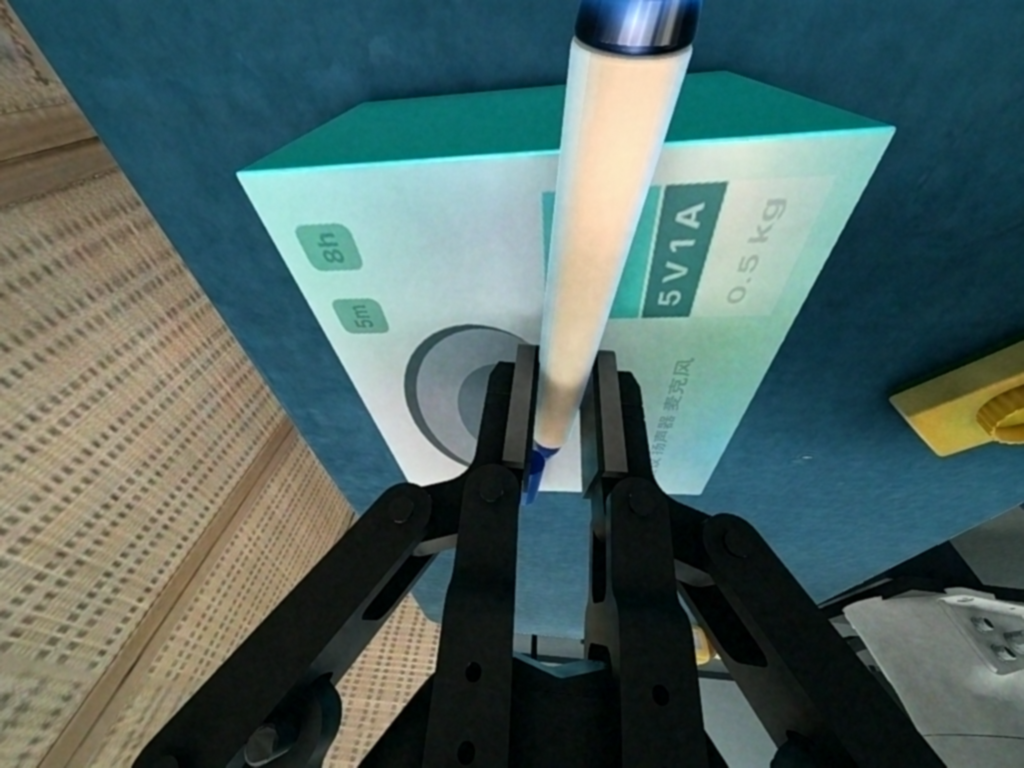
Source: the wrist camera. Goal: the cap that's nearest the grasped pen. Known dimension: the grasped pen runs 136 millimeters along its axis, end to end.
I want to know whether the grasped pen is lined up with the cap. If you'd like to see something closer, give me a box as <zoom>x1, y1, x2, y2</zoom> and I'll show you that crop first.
<zoom>470, 390, 600, 520</zoom>
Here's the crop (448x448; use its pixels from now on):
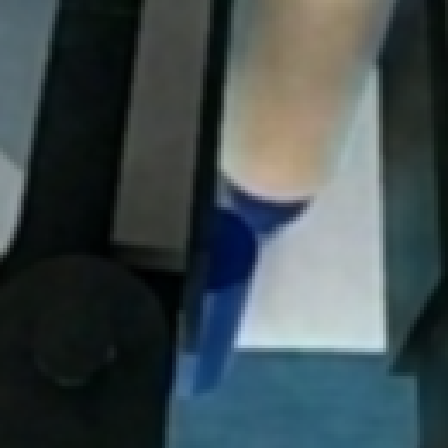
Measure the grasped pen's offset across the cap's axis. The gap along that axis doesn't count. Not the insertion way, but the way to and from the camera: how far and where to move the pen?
3.2 mm farther from the camera
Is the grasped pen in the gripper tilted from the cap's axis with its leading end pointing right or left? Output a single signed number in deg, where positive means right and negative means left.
0.7
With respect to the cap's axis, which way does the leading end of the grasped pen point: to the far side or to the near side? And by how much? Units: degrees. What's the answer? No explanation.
12.2° to the far side
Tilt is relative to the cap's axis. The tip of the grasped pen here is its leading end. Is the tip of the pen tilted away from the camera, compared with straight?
Yes
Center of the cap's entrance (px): (206, 245)
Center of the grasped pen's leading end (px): (262, 219)
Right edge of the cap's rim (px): (255, 256)
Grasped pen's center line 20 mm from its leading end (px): (277, 148)
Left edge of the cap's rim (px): (158, 235)
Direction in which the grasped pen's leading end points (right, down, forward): [0.00, 0.55, 0.83]
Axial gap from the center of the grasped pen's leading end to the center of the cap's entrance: 1.30 cm
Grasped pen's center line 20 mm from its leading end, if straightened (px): (285, 117)
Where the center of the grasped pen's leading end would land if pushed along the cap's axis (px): (250, 276)
